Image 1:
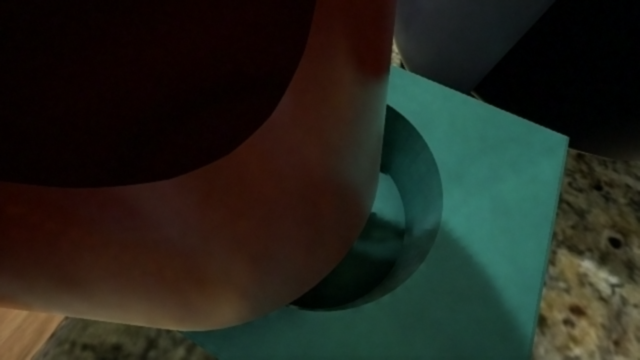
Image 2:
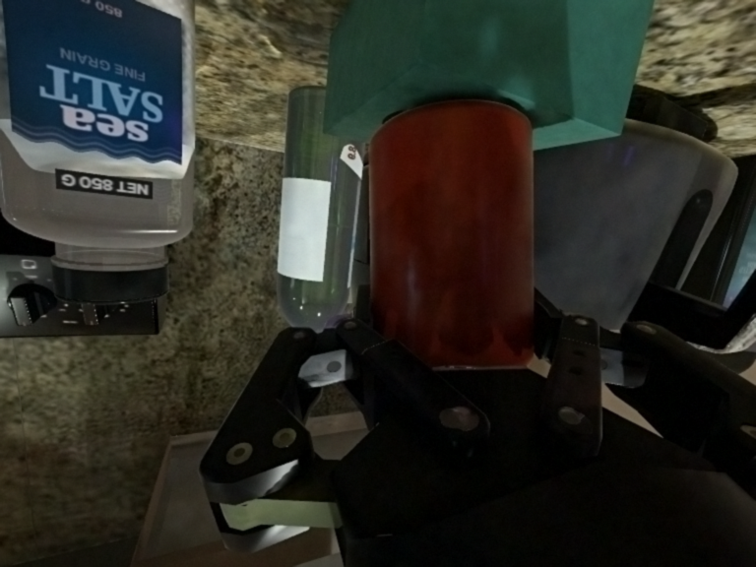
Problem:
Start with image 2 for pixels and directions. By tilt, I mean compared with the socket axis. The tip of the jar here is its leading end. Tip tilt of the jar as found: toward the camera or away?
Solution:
As found, the tip is tilted 9° away from the camera.
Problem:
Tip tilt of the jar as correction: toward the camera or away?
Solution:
As correction, the tip should be tilted 9° toward the camera.
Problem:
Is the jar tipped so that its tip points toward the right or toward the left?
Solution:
Its tip points toward the left.
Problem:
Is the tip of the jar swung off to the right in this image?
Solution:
No.
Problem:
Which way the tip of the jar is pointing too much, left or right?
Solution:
It points too much to the left.
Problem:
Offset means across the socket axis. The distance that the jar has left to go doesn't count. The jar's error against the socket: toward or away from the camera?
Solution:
Toward
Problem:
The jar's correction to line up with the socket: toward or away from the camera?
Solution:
Away
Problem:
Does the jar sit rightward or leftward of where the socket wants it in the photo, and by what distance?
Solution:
Leftward, 1.7 mm
